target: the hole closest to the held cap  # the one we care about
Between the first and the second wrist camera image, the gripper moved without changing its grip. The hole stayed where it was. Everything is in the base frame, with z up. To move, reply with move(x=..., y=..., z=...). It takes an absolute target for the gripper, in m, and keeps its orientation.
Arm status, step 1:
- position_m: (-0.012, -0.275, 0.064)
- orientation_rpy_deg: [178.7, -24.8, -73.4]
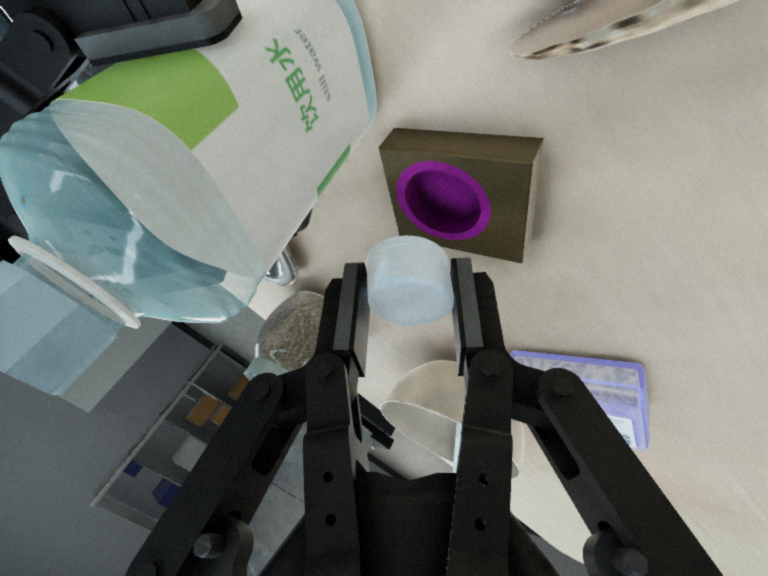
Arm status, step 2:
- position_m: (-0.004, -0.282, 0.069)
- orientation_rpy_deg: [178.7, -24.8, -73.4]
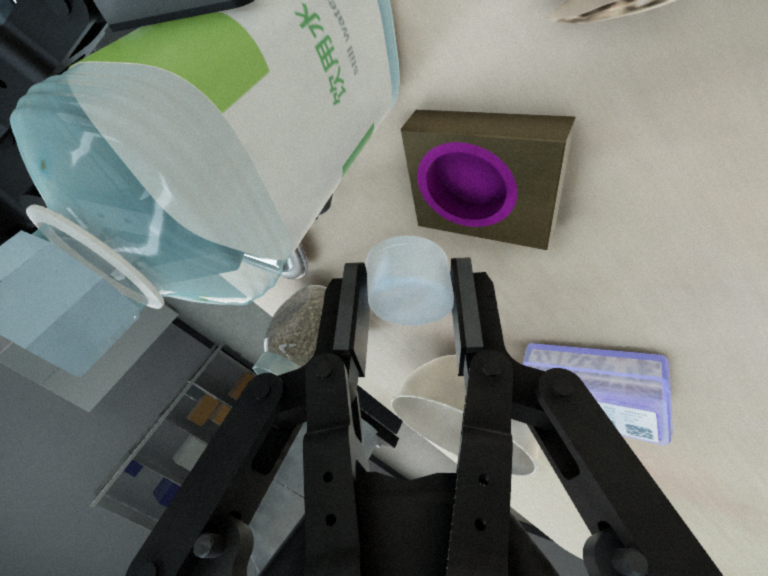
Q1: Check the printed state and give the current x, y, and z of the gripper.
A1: (-0.004, -0.282, 0.069)
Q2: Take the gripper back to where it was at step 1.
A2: move(x=-0.012, y=-0.275, z=0.064)
